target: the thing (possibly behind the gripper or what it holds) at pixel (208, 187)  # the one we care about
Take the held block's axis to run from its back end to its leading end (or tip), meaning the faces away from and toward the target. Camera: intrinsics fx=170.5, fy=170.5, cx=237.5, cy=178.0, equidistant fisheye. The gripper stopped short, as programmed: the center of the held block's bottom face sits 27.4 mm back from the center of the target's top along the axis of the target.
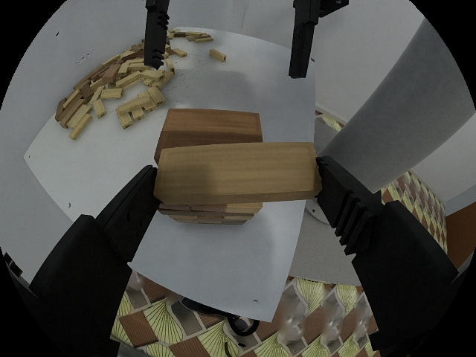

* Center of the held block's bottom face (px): x=238, y=180
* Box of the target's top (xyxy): [188, 169, 227, 206]
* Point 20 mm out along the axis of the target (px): x=208, y=171
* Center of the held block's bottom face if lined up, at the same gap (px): x=208, y=164
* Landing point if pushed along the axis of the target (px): x=231, y=199

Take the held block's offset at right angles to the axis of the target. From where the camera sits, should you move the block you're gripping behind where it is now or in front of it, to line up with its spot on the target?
Behind

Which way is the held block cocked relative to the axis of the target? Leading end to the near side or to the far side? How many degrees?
3 degrees to the far side

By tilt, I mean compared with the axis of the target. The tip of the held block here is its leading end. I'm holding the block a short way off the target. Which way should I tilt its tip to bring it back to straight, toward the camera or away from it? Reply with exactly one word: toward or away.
toward

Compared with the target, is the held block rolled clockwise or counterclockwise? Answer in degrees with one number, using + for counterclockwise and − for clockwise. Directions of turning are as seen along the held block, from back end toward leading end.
+1

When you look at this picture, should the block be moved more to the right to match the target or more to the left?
left

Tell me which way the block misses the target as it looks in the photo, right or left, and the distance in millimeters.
Right, 14.4 millimeters

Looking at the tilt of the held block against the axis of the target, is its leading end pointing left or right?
Right

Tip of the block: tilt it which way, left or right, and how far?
10° to the left
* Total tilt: 11 degrees
